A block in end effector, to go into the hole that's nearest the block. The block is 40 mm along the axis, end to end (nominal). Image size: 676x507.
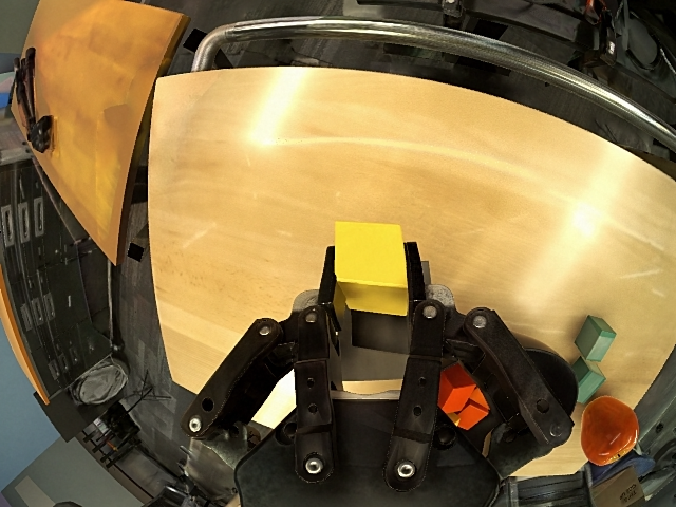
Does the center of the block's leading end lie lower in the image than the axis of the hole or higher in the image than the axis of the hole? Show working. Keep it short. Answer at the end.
Leading end at (375,285), hole at (380,320)
Gap along the axis ≈ 5.7 mm
Pushed straight in, it lands at (375,288)
Its miss has a component of 32.1 px up in the image
Scale that way ≈ 1.66 px/mm
Offset = 32.1 / 1.66 = 19.3 mm
Final answer: higher
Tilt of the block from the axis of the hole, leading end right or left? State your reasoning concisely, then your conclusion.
Leading end at (375,285)
30 mm back along its center line: (371,260)
If it were straight, that would be at (379,266)
The difference has a component of 7.7 px left
At about 2.08 px/mm, that's 7.7 / 2.08 = 3.7 mm
Its back end leans asin(3.7 / 30) = 7° that way, so its leading end points right
Final answer: right
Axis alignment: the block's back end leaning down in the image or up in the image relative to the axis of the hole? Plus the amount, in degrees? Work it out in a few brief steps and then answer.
Leading end at (375,285)
30 mm back along its center line: (371,260)
If it were straight, that would be at (379,266)
The difference has a component of 5.6 px up in the image
At about 1.93 px/mm, that's 5.6 / 1.93 = 2.9 mm
Its back end leans asin(2.9 / 30) = 6° that way, so its leading end points down in the image
Final answer: 6° up
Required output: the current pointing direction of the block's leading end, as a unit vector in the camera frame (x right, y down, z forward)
[0.19, 0.49, 0.85]
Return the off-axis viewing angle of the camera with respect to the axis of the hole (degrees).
12
